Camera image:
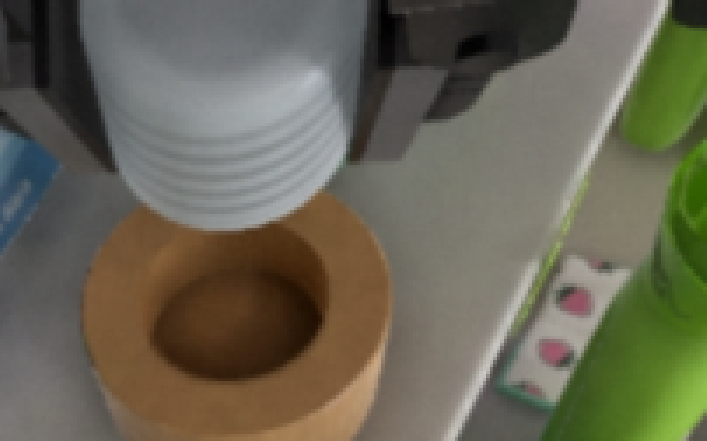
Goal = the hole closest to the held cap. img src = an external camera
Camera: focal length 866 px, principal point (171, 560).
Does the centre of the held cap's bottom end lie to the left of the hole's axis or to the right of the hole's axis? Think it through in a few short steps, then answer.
Lower end at (230, 114), hole at (232, 296)
Gap along the axis ≈ 36.7 mm
Pushed straight in, it lands at (244, 292)
Its miss has a component of 11.8 px to the right
Scale that way ≈ 6.17 px/mm
Offset = 11.8 / 6.17 = 1.9 mm
Final answer: right

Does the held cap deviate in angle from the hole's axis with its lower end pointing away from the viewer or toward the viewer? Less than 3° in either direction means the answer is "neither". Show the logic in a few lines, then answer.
Lower end at (230, 114)
10 mm back along its center line: (225, 59)
If it were straight, that would be at (225, 43)
The difference has a component of 13.8 px toward the viewer
At about 6.83 px/mm, that's 13.8 / 6.83 = 2.0 mm
Its tail end leans asin(2.0 / 10) = 12° that way, so its lower end points away from the viewer
Final answer: away

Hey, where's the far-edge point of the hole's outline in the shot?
(226, 217)

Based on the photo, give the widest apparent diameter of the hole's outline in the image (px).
193

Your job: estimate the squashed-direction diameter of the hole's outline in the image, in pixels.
162

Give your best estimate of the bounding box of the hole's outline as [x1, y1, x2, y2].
[138, 217, 329, 380]

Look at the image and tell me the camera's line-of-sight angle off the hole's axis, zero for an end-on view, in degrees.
35

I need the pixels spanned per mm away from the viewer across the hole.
5.2

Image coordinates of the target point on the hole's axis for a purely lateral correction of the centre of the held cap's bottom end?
(215, 119)
